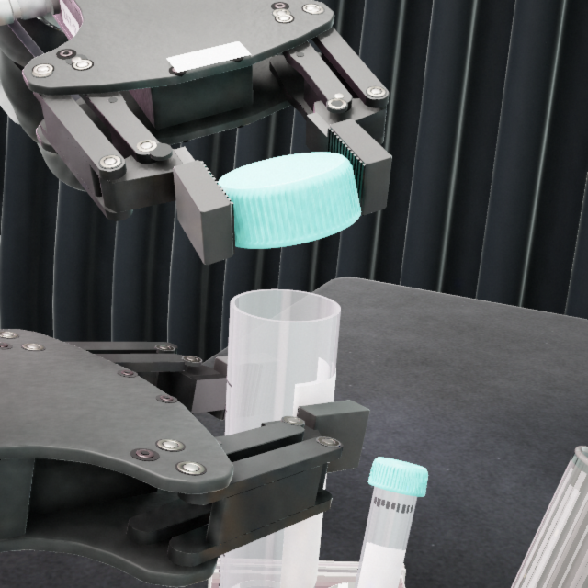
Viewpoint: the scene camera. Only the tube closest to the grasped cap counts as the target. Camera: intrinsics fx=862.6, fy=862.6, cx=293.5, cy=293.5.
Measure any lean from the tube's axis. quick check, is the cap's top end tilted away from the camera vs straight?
no
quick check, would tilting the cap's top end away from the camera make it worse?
no
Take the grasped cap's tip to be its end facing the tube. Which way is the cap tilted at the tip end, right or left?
Right
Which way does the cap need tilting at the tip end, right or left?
Left
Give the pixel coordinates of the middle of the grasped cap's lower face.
(291, 224)
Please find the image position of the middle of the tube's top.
(285, 304)
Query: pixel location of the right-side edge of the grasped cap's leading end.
(361, 212)
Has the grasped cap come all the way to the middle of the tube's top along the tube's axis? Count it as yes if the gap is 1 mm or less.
No
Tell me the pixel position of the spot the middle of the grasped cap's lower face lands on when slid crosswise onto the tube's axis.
(290, 222)
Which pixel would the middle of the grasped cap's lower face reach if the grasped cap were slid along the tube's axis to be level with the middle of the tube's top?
(286, 306)
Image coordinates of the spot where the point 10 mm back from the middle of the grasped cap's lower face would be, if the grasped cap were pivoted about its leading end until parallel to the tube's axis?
(294, 183)
